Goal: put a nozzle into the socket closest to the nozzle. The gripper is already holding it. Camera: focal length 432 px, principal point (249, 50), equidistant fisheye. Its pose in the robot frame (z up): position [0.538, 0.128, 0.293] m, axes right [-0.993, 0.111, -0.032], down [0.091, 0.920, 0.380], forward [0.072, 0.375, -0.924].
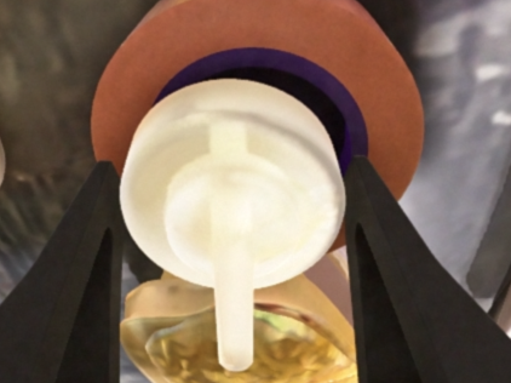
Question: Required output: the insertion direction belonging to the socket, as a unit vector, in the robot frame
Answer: [0.00, 0.00, -1.00]

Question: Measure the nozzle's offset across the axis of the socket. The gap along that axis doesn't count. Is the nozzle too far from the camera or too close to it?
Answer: Too close to the camera, by 3.6 mm.

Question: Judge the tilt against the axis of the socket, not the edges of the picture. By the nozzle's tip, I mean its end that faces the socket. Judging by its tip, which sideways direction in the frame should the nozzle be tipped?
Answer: Right

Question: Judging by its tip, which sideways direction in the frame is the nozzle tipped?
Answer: Left

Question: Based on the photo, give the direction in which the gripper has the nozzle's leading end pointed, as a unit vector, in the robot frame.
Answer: [0.07, 0.01, -1.00]

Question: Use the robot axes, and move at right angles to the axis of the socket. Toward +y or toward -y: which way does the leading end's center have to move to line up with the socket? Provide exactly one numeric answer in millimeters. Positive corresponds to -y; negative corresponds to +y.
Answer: -4.6

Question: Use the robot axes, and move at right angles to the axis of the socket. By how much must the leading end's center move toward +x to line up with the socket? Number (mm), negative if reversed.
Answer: -5.6

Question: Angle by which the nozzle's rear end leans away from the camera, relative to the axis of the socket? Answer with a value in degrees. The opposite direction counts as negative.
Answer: -1

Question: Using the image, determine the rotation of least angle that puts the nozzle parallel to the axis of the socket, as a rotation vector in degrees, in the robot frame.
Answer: [-1, 4, 0]

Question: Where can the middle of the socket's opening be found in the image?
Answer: (256, 158)

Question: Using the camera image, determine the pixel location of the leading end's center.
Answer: (232, 175)

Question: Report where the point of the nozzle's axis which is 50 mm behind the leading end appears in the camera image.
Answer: (234, 346)

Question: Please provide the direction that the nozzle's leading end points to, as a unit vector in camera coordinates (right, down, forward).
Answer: [-0.04, -0.36, 0.93]

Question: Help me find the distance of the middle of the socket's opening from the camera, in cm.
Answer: 12.5 cm

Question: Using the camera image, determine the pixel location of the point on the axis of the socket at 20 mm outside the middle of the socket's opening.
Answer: (255, 205)

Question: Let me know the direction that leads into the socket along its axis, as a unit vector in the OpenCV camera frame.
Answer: [0.03, -0.38, 0.92]

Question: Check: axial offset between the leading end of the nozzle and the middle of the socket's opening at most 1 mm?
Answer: no

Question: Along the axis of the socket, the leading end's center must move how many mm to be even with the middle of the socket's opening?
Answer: 12.8 mm

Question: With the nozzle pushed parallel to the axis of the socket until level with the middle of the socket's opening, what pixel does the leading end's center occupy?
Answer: (235, 147)
